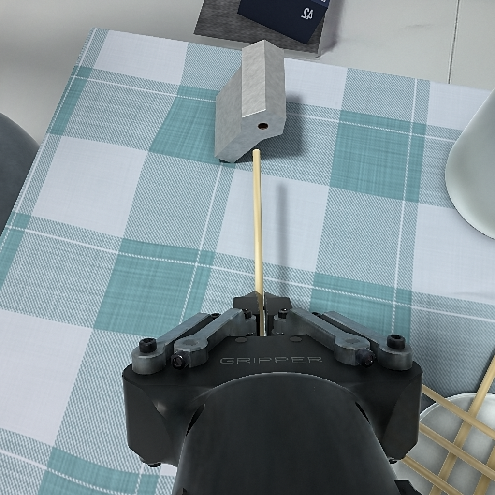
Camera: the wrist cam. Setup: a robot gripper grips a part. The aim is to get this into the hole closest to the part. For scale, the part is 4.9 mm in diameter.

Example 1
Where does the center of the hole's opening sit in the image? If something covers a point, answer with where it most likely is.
(263, 126)

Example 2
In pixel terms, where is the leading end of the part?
(256, 150)

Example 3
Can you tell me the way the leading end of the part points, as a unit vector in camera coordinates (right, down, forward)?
[-0.01, -0.97, 0.23]

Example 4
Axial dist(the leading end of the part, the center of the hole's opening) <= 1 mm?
No

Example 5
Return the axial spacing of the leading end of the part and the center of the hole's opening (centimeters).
2.5

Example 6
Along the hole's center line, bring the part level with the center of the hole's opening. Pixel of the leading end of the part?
(256, 118)

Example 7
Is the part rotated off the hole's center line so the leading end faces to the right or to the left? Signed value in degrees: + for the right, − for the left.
-0.5

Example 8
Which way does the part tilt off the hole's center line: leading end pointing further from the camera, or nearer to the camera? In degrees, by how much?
4.9° nearer

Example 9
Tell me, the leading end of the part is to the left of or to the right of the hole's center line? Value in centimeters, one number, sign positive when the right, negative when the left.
-0.5

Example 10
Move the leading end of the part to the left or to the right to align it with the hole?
Right

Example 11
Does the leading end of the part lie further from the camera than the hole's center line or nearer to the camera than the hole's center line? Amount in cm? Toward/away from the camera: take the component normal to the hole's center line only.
0.8 cm nearer

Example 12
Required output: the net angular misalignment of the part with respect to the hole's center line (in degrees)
4.9
